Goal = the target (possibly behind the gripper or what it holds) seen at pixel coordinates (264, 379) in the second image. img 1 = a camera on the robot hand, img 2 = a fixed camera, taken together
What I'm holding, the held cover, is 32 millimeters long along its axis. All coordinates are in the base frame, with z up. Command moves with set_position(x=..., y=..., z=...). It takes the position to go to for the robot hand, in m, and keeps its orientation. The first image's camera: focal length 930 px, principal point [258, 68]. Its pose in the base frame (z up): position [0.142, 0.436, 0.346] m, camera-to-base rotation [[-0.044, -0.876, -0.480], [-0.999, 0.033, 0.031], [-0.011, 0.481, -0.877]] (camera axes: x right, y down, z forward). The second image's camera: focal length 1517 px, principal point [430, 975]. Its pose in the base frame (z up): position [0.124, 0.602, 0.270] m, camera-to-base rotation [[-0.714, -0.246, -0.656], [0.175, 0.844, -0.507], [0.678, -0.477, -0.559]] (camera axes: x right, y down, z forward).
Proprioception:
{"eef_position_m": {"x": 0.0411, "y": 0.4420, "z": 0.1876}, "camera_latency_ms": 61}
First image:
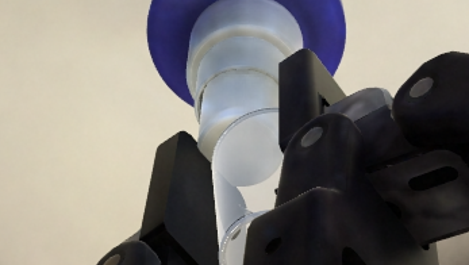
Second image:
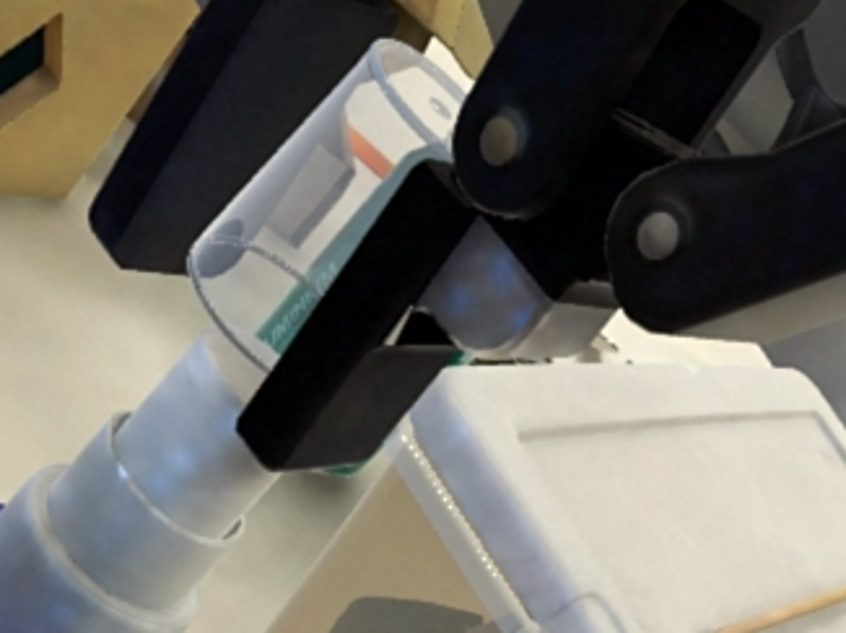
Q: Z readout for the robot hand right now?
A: 0.1876 m
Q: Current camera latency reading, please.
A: 61 ms
